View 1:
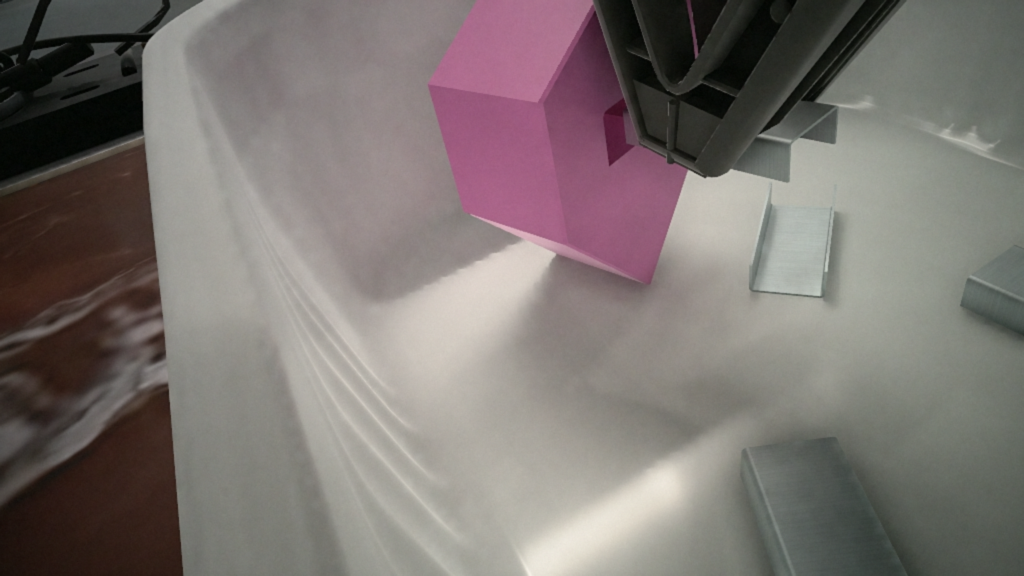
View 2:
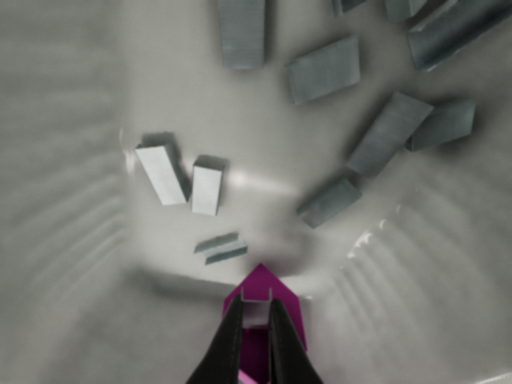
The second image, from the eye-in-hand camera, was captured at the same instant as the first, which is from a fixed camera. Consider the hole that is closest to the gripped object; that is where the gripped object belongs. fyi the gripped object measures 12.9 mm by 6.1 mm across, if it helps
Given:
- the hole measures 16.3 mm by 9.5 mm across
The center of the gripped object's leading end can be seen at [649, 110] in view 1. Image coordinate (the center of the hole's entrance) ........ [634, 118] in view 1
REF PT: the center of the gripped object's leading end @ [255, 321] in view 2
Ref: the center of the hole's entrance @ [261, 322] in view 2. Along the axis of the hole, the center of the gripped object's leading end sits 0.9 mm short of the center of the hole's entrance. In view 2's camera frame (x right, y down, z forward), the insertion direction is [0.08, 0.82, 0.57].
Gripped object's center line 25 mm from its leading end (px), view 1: [788, 137]
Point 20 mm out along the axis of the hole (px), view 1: [747, 137]
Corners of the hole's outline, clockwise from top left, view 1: [602, 113], [659, 71], [663, 123], [609, 166]
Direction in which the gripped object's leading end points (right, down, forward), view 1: [-0.66, -0.33, 0.68]
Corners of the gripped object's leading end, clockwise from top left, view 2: [243, 314], [267, 315], [268, 328], [242, 328]
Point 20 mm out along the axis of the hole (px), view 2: [258, 303]
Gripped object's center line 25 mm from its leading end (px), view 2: [256, 298]
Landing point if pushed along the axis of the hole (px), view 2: [255, 322]
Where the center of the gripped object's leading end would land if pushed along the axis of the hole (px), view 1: [644, 109]

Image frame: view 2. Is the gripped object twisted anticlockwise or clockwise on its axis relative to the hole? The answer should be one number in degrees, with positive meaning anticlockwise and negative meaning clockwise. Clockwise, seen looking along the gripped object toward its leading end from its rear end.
-0.6

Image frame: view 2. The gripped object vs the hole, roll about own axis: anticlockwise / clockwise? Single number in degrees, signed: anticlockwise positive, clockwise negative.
-0.6

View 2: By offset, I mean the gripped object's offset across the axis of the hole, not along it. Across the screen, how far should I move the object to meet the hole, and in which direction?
3.0 mm to the right

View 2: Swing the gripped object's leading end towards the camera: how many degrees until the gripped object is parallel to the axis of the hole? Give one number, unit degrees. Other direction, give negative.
2.1

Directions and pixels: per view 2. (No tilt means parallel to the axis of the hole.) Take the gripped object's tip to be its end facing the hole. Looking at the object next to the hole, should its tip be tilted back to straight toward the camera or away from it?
Its tip should be tilted back toward the camera.

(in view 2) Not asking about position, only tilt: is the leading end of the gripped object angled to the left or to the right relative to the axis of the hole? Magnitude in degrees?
Left, 5.3°

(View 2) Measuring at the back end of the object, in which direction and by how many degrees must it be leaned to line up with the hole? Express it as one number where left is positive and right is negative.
+5.3°

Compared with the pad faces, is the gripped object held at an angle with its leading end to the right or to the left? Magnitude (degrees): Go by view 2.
Right, 0.2°
